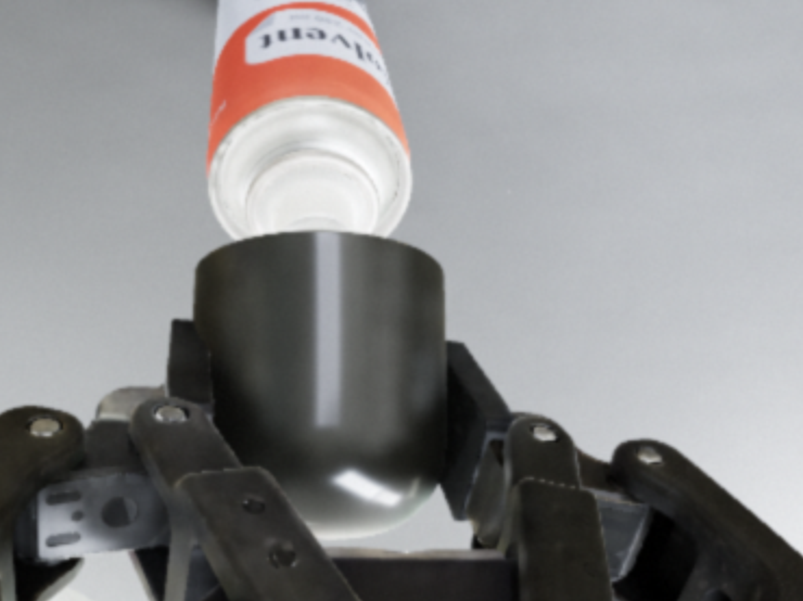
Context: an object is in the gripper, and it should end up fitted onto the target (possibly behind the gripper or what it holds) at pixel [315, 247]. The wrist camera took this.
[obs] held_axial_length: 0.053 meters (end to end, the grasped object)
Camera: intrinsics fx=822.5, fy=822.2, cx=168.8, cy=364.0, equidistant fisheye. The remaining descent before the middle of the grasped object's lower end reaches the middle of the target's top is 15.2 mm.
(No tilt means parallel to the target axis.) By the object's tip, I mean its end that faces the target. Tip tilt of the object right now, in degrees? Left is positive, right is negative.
-5°
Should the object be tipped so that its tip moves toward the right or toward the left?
Its tip should move toward the left.
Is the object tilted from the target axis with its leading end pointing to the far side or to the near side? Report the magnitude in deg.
Near side, 28°
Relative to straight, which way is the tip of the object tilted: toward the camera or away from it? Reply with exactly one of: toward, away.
toward
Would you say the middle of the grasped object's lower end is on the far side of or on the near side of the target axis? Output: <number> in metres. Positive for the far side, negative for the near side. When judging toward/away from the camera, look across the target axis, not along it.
-0.0038
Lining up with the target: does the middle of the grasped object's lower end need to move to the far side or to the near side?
Far side
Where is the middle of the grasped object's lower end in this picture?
x=319, y=278
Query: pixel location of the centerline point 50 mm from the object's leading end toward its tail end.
x=313, y=521
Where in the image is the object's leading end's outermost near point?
x=308, y=229
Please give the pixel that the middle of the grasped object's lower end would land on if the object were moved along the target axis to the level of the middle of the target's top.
x=315, y=233
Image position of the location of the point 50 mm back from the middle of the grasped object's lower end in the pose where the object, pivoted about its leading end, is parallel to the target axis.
x=332, y=478
